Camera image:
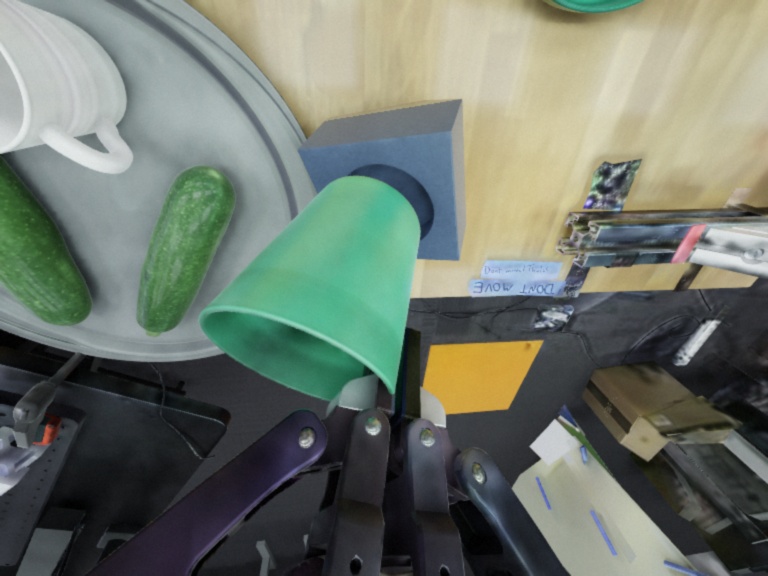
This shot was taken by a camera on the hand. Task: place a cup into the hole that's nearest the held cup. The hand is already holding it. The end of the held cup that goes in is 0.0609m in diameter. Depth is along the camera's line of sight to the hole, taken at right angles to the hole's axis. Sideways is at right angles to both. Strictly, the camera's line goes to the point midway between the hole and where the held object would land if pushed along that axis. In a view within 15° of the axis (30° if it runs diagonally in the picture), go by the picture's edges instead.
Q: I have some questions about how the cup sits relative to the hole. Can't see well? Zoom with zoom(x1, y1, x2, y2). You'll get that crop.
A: zoom(250, 80, 620, 450)
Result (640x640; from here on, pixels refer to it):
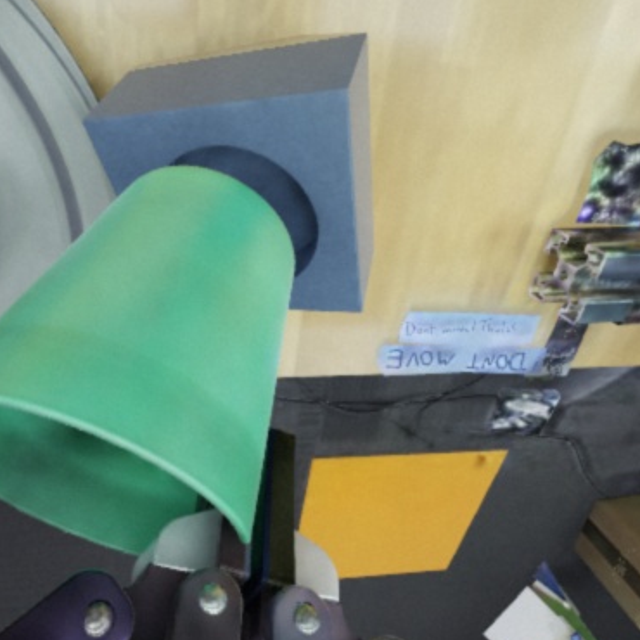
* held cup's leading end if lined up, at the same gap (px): (209, 278)
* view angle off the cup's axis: 44.2°
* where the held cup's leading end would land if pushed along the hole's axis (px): (231, 195)
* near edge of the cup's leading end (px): (238, 177)
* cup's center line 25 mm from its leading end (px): (177, 304)
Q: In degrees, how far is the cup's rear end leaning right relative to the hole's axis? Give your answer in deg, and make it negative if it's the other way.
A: 0.3
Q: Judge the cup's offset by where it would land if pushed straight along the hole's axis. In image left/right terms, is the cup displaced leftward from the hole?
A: Yes
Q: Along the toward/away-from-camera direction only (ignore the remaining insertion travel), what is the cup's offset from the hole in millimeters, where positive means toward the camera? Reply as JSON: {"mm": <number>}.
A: {"mm": 12}
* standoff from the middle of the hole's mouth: 28 mm
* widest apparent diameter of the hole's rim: 172 px
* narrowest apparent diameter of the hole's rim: 133 px
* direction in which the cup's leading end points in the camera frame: [0.28, -0.76, 0.58]
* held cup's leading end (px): (205, 248)
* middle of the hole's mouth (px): (234, 226)
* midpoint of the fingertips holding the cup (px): (243, 447)
